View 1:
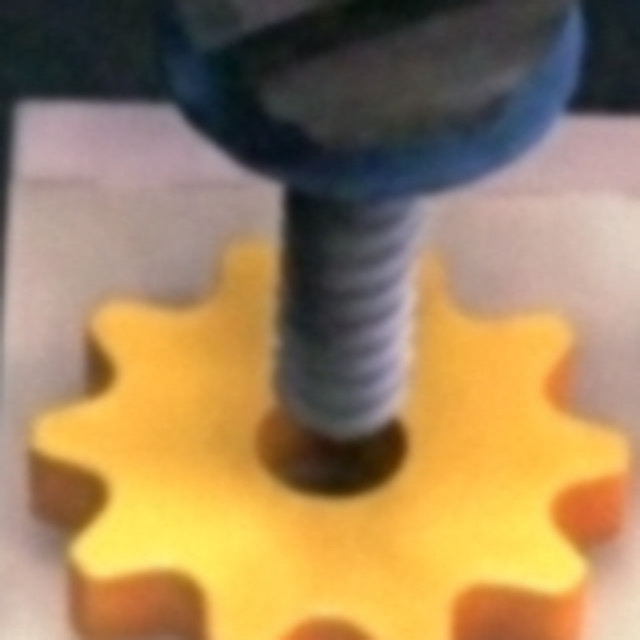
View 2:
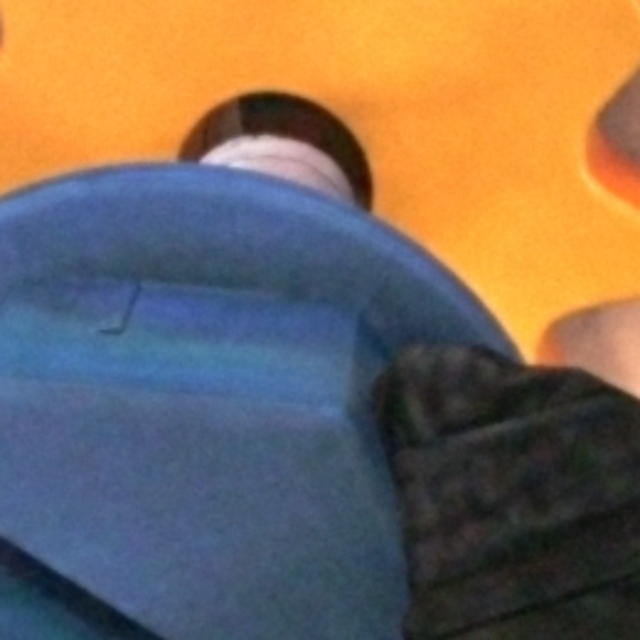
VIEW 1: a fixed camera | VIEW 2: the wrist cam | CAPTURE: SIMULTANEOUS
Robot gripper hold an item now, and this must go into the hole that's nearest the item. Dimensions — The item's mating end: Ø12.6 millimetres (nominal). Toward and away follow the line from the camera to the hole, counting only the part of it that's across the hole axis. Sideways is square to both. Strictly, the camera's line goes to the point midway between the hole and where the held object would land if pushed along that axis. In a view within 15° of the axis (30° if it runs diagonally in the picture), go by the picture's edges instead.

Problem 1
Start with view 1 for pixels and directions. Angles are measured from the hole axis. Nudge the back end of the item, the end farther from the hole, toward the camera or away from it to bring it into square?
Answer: Away from it
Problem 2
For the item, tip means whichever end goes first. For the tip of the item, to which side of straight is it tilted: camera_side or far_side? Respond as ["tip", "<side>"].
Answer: ["tip", "far_side"]
